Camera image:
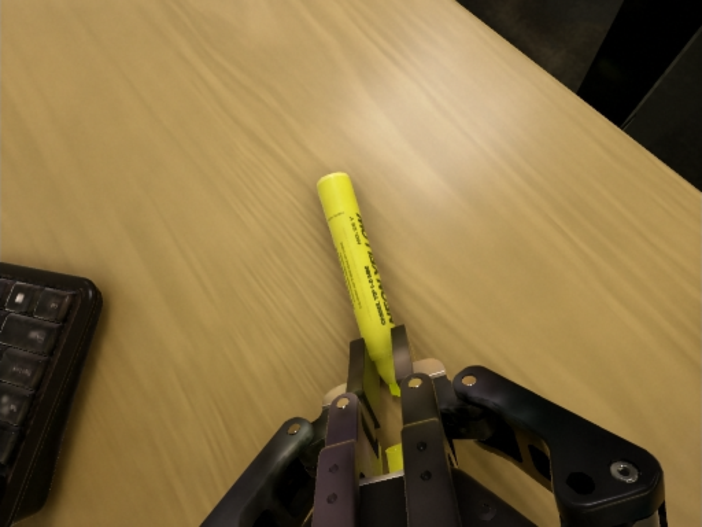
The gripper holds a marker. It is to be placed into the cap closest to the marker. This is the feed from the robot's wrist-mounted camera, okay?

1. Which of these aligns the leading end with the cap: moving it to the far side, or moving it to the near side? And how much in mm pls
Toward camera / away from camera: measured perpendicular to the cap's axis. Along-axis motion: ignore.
Hard to tell from this view: somewhere between 11.0 mm to the near side and 1.0 mm to the far side. I'd look again from closer, or from another side.

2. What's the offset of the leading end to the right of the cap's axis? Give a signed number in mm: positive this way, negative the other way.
5.4

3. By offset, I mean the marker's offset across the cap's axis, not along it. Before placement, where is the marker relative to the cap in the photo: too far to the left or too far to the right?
It's too far to the right.

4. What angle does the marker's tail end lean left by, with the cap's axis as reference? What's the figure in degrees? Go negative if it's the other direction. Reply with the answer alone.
1

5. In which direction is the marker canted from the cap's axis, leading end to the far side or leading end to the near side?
far side

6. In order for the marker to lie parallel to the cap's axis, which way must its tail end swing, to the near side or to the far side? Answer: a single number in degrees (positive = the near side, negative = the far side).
-4

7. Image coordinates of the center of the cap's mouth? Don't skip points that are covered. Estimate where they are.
[401, 446]

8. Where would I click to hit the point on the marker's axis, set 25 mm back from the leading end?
[384, 344]

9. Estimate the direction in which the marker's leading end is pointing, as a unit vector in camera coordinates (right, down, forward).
[0.28, 0.94, -0.20]

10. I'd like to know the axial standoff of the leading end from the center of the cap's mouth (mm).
19.9

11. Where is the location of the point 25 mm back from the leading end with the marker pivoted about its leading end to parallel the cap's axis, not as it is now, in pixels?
[385, 344]

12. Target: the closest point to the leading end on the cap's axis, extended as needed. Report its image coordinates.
[389, 401]

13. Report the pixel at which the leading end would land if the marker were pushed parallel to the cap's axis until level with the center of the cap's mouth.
[413, 442]
